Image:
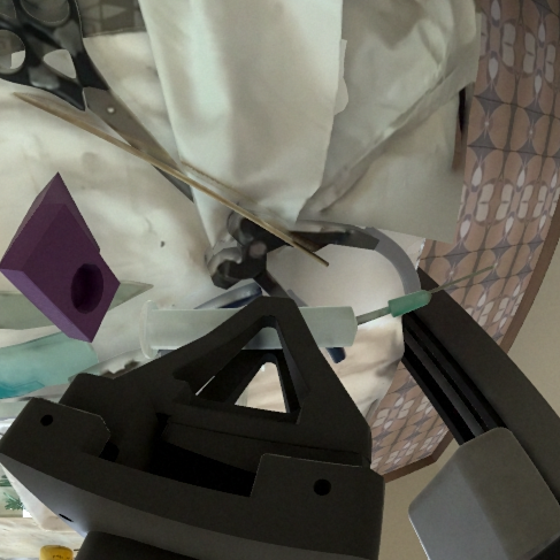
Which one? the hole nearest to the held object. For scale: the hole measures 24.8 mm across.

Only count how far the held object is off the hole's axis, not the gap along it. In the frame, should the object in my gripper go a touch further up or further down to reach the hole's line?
up
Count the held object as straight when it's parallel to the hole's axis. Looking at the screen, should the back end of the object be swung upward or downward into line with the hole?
downward
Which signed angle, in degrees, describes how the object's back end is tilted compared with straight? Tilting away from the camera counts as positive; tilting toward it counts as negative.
+11°
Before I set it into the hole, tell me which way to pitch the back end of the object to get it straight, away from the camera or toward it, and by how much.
Toward the camera by 11°
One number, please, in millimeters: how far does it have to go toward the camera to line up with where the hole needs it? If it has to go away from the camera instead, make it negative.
-8 mm
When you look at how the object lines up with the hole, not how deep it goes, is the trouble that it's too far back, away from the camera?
No
